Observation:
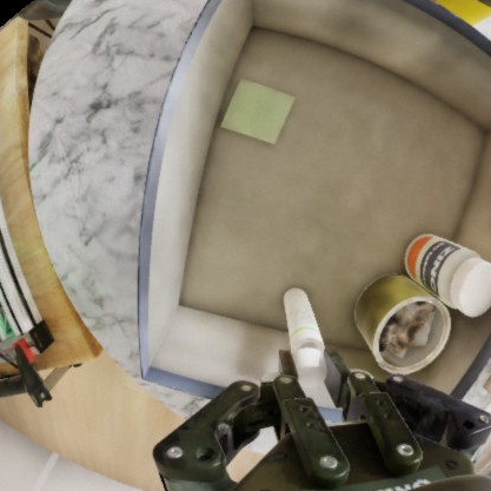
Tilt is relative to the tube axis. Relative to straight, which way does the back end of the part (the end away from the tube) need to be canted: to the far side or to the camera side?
Camera side
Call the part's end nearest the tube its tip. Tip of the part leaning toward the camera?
Yes
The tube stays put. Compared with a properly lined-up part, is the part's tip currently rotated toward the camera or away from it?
The tip is rotated 13° toward the camera.
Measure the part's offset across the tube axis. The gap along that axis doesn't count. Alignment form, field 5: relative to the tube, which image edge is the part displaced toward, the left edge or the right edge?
Left edge
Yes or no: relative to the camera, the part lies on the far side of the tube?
No
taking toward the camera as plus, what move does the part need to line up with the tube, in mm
-4.5 mm
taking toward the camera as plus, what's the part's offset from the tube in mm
+4.5 mm
